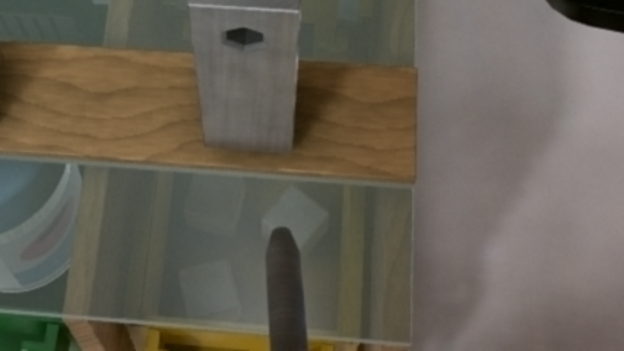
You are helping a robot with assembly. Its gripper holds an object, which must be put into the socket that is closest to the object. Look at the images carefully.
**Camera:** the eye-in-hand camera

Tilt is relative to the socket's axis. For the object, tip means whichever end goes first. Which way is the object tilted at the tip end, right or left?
Left
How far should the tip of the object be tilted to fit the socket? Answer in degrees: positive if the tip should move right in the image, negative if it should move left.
+6°
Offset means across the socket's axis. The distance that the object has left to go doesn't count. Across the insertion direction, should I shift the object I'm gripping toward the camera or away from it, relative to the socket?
I should shift it away from the camera.
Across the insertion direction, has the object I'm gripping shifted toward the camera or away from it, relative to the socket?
It has shifted toward the camera.
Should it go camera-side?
No.
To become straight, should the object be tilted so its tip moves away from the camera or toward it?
It should be tilted so its tip moves toward the camera.
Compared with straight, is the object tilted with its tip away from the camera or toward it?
It's tilted with its tip away from the camera.
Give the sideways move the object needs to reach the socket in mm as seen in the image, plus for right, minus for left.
-9 mm
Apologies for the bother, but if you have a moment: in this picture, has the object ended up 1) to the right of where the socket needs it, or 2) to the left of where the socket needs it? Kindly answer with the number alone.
1
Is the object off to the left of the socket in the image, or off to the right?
It's off to the right.
